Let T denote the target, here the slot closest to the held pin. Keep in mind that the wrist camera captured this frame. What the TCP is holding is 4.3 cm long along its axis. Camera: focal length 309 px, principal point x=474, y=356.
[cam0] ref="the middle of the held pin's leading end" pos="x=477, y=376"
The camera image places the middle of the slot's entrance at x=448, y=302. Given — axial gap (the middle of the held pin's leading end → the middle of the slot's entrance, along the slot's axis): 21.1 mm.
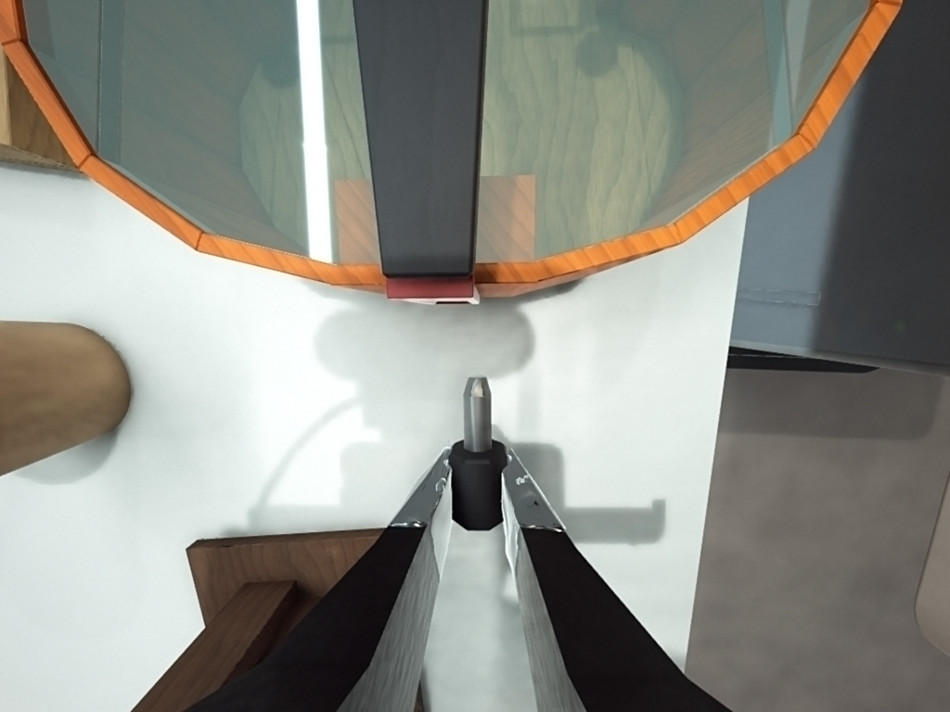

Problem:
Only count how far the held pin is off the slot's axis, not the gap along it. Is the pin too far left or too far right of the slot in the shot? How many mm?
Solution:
Right, 7.7 mm
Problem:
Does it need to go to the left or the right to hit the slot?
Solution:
left
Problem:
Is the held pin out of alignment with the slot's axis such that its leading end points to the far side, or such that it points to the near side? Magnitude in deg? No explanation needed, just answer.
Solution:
2° to the far side
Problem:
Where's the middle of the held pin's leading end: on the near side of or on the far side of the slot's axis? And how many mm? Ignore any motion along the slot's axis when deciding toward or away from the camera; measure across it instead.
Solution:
Hard to tell from this view: probably between 8.0 mm to the near side and 14.0 mm to the far side. A closer look or another angle would help.
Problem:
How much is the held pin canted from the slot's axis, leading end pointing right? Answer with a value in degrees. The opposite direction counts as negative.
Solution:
0
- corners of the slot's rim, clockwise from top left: x=419, y=301, x=463, y=300, x=469, y=302, x=436, y=303
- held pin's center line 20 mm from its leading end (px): x=478, y=442
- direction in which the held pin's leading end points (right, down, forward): [-0.01, -0.99, -0.12]
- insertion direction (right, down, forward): [-0.02, -0.99, -0.15]
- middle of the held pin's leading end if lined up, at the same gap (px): x=450, y=378
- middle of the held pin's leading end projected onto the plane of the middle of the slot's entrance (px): x=476, y=302
